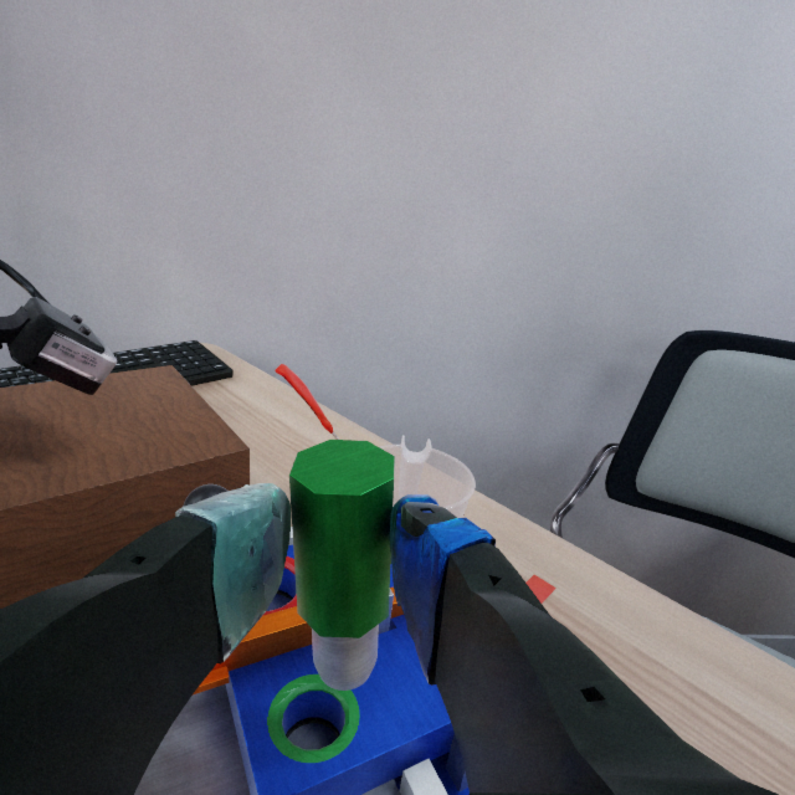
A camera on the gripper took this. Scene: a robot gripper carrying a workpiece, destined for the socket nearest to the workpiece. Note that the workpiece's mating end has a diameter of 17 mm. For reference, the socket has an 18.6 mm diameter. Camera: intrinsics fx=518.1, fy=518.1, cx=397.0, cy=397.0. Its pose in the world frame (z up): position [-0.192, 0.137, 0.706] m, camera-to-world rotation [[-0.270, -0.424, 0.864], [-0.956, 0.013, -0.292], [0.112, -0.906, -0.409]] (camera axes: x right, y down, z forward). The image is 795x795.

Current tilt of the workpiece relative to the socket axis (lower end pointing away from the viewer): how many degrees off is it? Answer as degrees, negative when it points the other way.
0
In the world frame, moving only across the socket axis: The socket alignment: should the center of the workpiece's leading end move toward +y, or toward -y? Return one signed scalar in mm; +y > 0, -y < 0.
+6.3
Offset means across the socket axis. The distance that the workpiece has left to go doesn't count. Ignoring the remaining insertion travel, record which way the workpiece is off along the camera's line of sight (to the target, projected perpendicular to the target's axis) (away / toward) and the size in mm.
Toward, 4.7 mm
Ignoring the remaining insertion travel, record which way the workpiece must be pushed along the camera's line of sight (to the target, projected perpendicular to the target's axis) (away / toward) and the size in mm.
Away, 4.7 mm
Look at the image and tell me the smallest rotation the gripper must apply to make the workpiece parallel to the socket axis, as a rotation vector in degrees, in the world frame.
[4, -1, 0]
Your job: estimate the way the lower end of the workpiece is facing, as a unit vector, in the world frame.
[-0.01, -0.08, -1.00]
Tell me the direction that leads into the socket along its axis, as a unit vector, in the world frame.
[0.00, 0.00, -1.00]
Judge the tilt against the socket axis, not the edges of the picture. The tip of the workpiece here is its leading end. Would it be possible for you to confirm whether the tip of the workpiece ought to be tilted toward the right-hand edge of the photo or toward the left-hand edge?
It ought to be tilted toward the left-hand edge.
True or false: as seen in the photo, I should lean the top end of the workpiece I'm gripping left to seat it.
False
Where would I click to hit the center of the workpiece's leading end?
(345,666)
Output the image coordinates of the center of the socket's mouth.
(314,715)
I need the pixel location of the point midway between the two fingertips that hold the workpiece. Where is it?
(346,493)
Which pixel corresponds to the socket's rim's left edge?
(280,713)
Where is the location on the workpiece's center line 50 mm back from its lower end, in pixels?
(344,514)
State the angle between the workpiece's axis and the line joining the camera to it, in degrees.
38°
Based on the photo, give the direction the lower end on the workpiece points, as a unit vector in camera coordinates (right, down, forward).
[-0.04, 0.91, 0.42]
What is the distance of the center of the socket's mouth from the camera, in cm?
18.2 cm
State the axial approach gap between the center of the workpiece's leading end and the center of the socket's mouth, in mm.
27.3 mm
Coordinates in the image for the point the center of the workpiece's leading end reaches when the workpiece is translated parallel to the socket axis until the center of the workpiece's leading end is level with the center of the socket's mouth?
(338,731)
